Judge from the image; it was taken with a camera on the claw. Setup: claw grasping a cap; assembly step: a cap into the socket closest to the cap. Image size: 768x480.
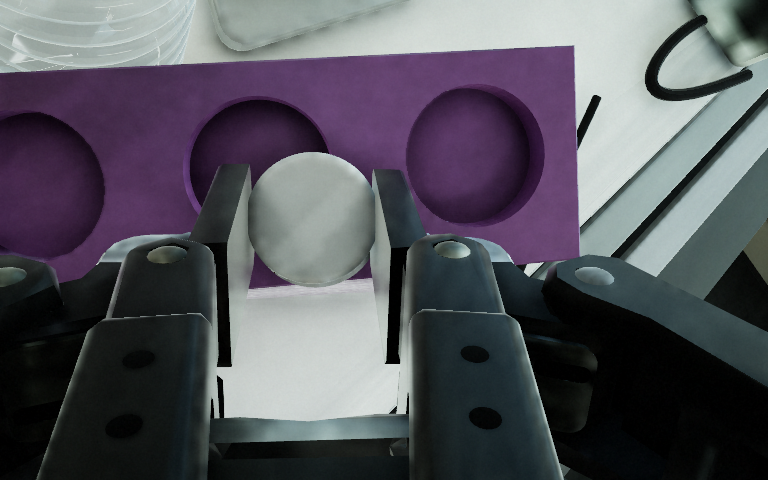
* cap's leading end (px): (315, 223)
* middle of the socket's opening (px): (259, 171)
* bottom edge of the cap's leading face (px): (316, 287)
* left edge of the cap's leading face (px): (251, 224)
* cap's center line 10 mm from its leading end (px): (314, 219)
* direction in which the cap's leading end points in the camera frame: [-0.06, 0.05, 1.00]

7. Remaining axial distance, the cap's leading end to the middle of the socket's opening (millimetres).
Unclear from nearly end-on: roughly 0 to 13 mm. A side view would help.
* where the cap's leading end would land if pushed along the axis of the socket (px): (314, 219)

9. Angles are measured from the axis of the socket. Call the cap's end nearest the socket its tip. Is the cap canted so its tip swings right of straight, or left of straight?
Right

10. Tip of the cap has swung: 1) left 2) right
2

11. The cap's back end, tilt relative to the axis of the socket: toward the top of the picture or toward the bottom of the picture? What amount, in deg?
10° up

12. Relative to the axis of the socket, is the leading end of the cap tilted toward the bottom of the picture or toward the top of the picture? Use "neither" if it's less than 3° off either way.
down

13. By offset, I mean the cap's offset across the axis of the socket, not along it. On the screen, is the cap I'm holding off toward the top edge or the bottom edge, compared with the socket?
bottom

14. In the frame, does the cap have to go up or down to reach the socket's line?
It has to go up in the frame.
